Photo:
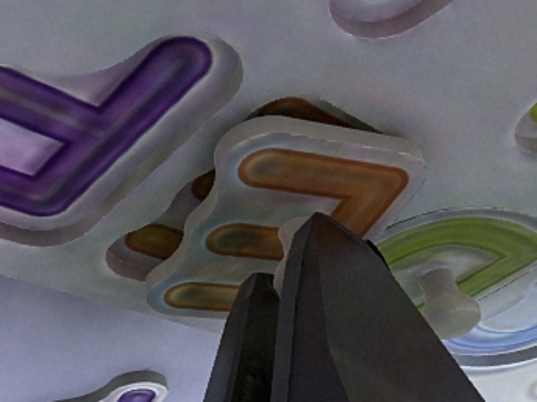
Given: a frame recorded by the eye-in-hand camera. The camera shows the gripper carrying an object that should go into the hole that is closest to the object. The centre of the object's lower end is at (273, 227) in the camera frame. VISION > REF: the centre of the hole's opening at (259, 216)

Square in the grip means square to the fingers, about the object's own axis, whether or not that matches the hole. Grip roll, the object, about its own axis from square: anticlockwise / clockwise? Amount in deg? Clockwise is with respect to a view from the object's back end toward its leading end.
Anticlockwise, 15 deg

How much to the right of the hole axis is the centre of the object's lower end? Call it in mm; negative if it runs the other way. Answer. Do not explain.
1.7

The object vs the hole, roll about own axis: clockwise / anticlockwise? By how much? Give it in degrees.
Anticlockwise, 18 deg

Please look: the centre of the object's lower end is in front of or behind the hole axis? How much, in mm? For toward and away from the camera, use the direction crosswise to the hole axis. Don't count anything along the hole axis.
Behind, 0.4 mm

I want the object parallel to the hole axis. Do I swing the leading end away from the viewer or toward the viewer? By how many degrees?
0 deg

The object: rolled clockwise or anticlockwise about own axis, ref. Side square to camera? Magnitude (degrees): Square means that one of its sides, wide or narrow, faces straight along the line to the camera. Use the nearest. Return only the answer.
Clockwise, 32 deg
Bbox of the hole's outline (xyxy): [109, 99, 418, 303]
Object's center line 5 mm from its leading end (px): (279, 254)
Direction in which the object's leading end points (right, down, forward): [-0.17, -0.83, 0.53]
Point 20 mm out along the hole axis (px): (285, 331)
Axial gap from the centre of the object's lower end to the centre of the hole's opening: 2.3 mm
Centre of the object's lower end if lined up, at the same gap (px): (261, 228)
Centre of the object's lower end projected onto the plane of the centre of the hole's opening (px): (270, 215)
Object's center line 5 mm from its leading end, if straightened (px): (279, 254)
